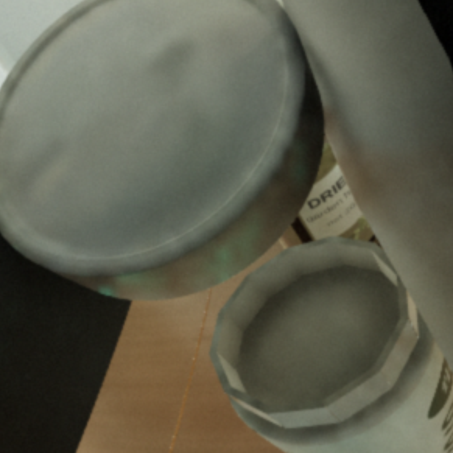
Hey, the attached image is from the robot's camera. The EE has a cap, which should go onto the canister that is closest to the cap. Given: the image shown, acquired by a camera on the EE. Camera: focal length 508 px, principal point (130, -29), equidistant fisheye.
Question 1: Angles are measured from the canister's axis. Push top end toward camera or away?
away

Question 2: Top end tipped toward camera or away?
toward

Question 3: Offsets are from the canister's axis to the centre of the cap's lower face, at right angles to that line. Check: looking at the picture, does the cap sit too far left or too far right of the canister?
Too far left

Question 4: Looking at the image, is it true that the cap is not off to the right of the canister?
Yes

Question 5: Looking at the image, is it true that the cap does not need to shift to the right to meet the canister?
No

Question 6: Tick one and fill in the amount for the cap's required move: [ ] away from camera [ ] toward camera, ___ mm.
Toward camera, 3 mm

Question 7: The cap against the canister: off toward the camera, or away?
away
